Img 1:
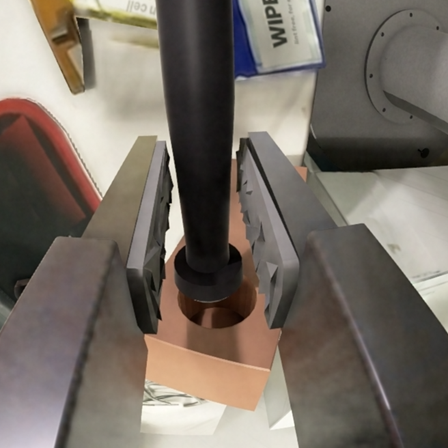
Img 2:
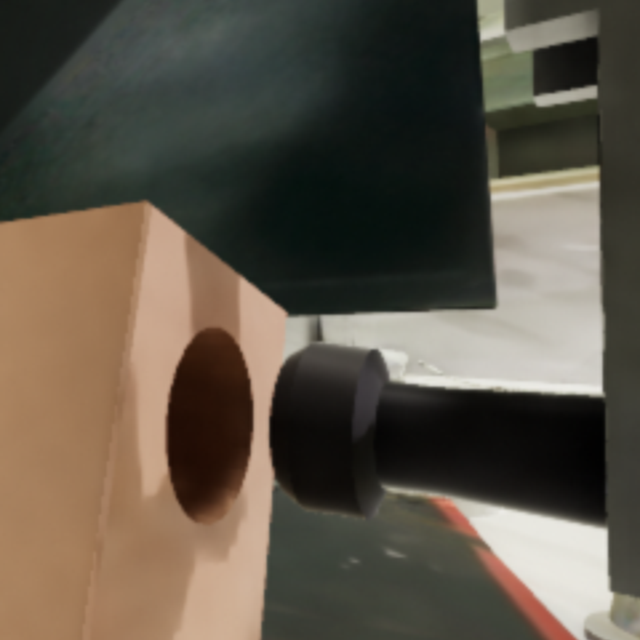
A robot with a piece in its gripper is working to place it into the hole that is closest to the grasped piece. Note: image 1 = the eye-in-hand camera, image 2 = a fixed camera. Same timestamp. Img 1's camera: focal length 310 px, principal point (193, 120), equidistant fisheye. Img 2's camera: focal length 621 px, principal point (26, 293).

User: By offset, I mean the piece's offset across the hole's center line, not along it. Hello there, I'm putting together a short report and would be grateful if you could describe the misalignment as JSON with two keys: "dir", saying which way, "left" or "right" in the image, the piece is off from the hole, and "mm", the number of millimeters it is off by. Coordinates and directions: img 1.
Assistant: {"dir": "left", "mm": 2.3}
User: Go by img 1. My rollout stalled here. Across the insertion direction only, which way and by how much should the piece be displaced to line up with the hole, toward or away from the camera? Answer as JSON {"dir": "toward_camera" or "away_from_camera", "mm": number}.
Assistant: {"dir": "away_from_camera", "mm": 0.7}
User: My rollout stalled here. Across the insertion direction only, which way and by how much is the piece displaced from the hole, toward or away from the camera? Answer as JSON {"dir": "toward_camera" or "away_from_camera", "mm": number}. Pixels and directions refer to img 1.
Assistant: {"dir": "toward_camera", "mm": 0.7}
